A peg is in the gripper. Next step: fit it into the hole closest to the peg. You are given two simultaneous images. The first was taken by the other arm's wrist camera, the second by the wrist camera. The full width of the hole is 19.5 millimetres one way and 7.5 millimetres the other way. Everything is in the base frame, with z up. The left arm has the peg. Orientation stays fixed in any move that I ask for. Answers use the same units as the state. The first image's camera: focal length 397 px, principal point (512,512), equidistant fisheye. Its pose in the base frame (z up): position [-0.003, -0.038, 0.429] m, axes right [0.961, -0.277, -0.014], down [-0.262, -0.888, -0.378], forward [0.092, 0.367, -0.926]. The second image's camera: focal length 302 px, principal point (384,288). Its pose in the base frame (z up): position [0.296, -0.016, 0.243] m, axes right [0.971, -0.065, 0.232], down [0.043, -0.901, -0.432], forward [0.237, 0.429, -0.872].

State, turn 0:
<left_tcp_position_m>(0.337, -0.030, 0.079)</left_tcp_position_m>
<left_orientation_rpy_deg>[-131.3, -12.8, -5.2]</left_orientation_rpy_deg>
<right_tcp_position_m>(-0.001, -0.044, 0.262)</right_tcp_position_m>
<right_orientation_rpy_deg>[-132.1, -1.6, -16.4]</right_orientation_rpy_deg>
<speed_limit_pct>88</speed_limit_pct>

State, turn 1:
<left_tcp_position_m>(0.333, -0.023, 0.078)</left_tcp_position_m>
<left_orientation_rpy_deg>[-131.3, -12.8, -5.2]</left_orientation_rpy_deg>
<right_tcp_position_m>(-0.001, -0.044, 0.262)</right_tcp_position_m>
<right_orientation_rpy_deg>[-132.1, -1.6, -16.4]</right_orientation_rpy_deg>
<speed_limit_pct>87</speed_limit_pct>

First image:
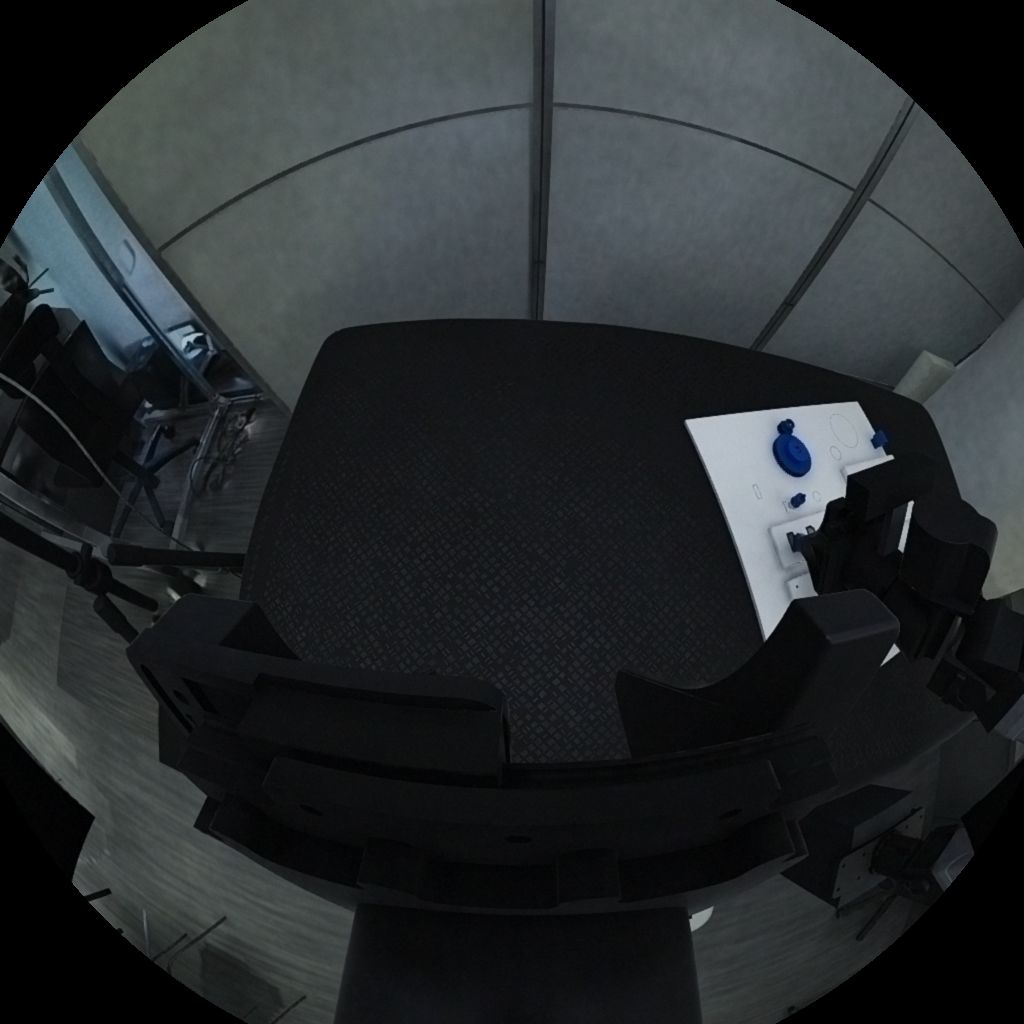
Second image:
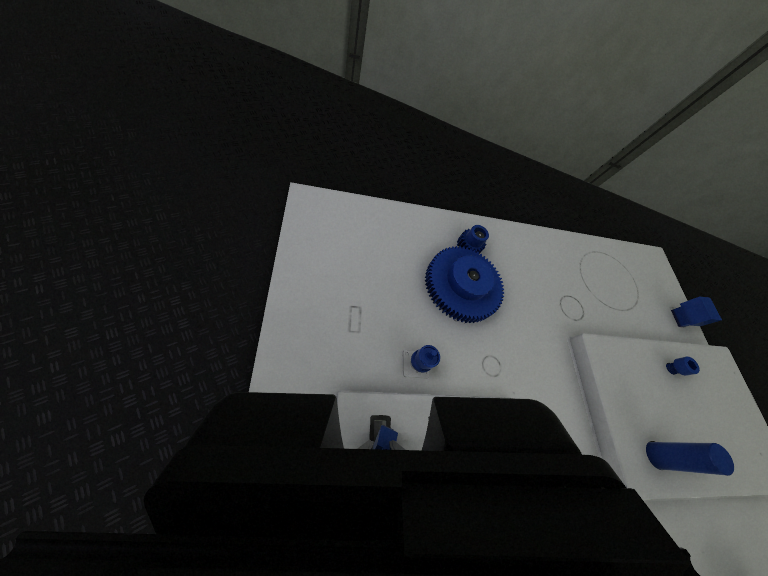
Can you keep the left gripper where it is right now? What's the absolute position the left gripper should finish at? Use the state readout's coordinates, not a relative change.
(0.333, -0.023, 0.078)

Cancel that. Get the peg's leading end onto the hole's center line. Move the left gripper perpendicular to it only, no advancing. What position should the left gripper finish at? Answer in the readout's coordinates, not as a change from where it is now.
(0.333, -0.021, 0.078)
